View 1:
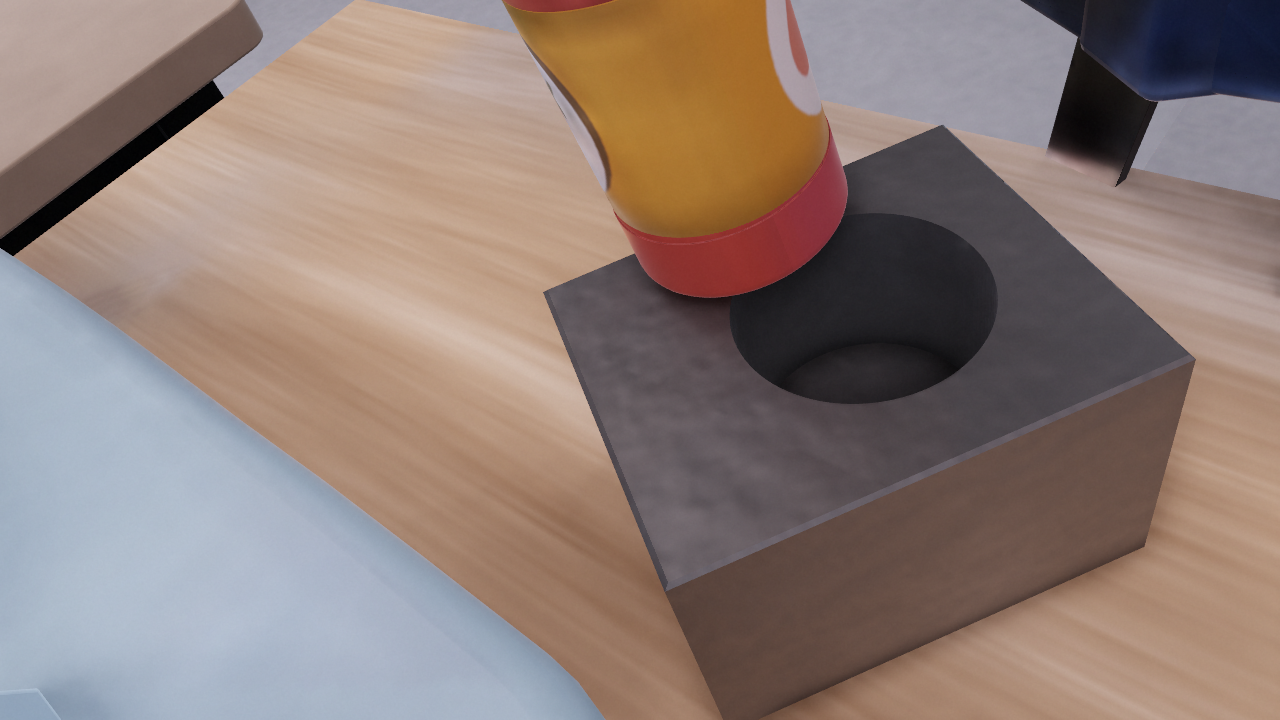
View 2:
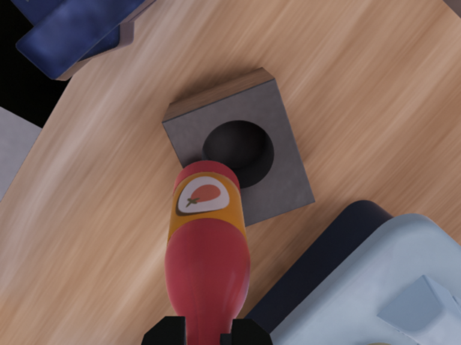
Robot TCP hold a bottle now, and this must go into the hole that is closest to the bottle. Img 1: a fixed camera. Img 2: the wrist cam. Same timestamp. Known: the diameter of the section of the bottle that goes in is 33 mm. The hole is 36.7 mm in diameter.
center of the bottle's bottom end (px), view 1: [741, 221]
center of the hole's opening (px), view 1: [858, 300]
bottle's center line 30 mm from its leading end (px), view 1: [672, 56]
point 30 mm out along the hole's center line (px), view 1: [840, 125]
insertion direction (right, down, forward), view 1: [0.24, 0.65, 0.73]
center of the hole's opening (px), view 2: [237, 155]
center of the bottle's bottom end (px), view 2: [206, 187]
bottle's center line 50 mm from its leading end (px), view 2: [207, 255]
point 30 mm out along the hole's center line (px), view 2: [243, 179]
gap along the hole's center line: 4.0 mm
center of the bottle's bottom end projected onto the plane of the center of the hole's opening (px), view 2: [206, 184]
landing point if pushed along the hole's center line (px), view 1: [746, 241]
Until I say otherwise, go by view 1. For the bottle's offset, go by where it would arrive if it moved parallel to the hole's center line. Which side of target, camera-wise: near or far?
Far.
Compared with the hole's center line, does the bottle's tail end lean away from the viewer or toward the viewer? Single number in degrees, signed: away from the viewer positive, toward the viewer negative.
0
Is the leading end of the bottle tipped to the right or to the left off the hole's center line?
right
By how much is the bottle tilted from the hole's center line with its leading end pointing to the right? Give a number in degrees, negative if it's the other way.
8
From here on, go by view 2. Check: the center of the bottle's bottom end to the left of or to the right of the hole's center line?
left
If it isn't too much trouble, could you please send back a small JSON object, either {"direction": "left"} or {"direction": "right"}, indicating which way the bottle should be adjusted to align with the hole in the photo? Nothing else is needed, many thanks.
{"direction": "right"}
